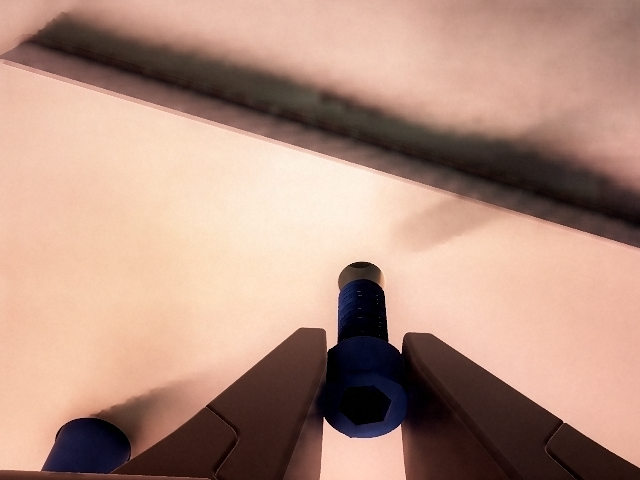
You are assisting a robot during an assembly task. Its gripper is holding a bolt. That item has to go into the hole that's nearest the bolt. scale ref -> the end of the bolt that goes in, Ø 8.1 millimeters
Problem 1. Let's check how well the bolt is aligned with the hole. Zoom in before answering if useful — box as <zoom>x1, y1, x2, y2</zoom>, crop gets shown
<zoom>210, 180, 510, 480</zoom>
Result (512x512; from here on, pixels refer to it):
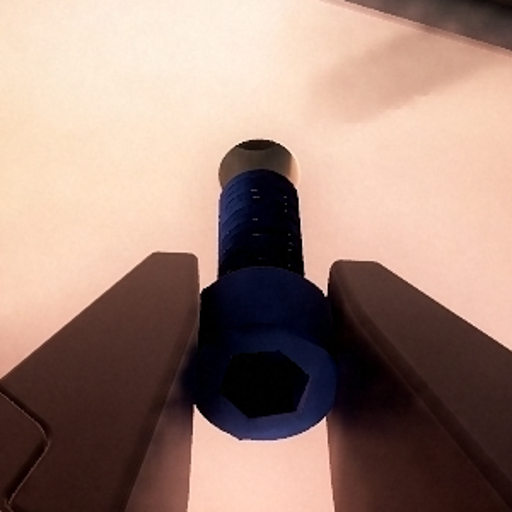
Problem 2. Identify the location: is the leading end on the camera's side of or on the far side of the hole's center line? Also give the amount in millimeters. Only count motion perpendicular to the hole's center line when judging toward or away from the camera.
Camera's side, 5 mm
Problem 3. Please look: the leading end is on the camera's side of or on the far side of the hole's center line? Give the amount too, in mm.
Camera's side, 5 mm
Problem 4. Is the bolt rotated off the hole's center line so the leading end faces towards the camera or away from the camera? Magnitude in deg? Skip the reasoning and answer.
Towards, 1°
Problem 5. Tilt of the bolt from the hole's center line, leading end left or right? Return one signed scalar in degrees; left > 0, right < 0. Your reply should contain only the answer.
-1
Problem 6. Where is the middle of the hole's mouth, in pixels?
(258,174)
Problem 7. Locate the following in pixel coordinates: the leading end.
(258,200)
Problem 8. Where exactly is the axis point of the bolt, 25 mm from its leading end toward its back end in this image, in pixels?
(263,358)
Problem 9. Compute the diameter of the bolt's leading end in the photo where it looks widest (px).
80 px
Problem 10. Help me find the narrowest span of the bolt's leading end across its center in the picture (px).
67 px
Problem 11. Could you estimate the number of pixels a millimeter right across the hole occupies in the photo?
8.8
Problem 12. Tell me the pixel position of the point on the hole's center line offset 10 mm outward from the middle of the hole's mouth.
(261,221)
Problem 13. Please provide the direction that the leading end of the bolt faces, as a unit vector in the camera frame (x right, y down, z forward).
[0.03, -0.46, 0.89]
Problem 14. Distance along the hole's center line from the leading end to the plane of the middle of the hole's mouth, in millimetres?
15 mm
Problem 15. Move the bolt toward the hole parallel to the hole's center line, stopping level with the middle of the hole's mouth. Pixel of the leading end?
(254,133)
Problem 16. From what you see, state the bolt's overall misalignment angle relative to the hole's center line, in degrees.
1°
